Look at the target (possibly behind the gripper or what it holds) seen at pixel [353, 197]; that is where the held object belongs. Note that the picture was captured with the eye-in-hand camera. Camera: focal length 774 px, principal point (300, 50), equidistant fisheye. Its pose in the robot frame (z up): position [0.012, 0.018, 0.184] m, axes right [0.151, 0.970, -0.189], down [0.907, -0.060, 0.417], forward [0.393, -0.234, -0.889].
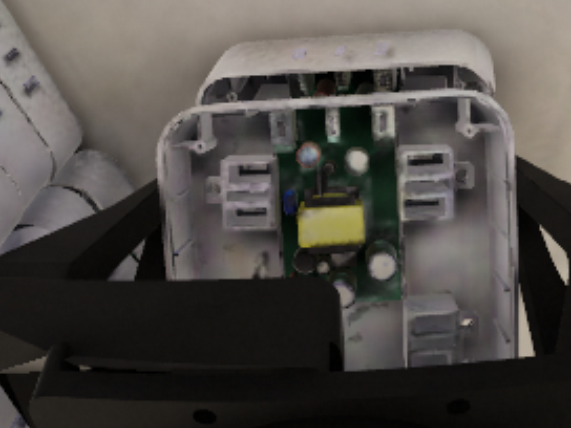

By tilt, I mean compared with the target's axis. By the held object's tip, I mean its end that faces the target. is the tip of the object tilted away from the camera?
yes
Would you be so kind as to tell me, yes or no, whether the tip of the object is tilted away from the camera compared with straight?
Yes
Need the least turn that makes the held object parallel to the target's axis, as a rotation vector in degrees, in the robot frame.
[10, 25, 0]
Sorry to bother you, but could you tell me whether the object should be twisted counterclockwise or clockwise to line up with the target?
Counterclockwise
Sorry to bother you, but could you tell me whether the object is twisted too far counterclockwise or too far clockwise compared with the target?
Clockwise
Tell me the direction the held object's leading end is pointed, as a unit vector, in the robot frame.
[0.43, -0.17, -0.89]
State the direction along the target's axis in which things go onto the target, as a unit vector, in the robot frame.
[0.00, 0.00, -1.00]
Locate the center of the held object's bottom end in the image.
(343, 255)
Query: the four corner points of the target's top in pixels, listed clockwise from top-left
(185, 73), (495, 56), (501, 302), (242, 302)
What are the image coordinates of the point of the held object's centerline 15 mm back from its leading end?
(342, 268)
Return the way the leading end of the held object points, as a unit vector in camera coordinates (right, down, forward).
[0.07, 0.03, 1.00]
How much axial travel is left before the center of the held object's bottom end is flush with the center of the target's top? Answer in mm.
30 mm
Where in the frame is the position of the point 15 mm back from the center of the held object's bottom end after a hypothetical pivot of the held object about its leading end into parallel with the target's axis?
(335, 289)
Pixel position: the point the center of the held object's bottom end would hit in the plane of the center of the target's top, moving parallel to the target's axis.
(356, 197)
